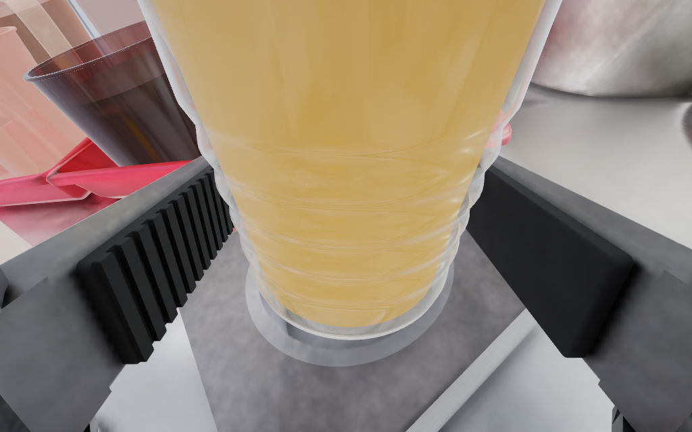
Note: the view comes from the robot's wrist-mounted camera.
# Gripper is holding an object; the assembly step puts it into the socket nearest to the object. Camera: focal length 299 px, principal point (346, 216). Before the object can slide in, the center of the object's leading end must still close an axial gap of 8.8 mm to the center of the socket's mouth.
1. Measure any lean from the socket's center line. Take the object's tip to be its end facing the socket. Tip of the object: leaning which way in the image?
Left
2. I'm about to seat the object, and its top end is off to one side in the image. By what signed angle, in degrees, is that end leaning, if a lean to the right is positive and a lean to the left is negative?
11.2°
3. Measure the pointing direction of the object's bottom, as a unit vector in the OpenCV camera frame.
[0.01, 0.81, 0.59]
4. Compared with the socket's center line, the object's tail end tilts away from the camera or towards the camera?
away
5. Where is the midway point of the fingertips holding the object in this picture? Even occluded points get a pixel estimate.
(347, 169)
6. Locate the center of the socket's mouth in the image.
(345, 257)
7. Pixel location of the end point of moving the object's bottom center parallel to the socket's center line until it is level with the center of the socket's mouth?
(353, 274)
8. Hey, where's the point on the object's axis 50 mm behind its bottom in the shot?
(349, 119)
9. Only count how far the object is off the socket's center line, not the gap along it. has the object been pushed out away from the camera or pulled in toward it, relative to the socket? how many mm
pulled in toward the camera, 8.7 mm
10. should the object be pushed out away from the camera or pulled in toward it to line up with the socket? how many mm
pushed out away from the camera, 8.7 mm
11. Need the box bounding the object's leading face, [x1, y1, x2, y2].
[258, 209, 441, 342]
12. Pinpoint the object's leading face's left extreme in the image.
(258, 273)
